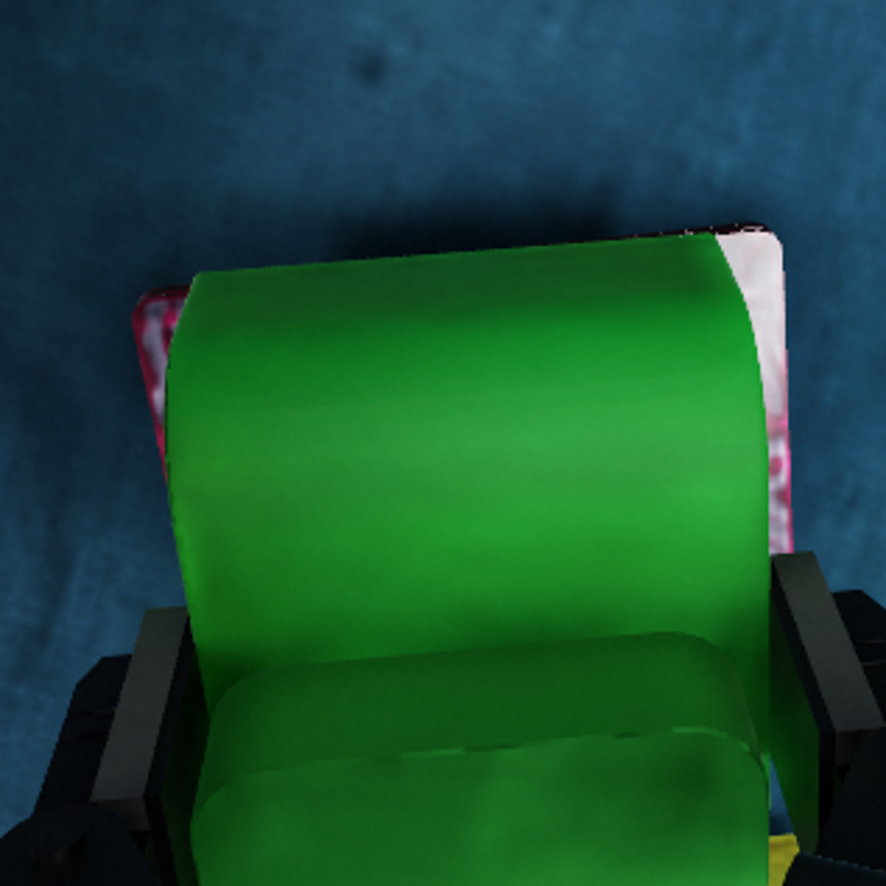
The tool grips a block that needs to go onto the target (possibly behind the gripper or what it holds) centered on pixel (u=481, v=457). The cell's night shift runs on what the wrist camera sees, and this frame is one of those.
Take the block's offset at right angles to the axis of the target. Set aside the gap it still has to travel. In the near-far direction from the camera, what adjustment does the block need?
Move it farther from the camera.

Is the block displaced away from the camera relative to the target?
No

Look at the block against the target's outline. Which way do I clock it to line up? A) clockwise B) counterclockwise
B

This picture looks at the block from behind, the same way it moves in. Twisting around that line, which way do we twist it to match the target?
Counterclockwise.

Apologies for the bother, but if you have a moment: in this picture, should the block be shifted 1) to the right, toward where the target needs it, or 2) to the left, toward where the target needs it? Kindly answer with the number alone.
1

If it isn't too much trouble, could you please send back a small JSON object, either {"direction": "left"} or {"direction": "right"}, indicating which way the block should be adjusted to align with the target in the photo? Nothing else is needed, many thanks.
{"direction": "right"}
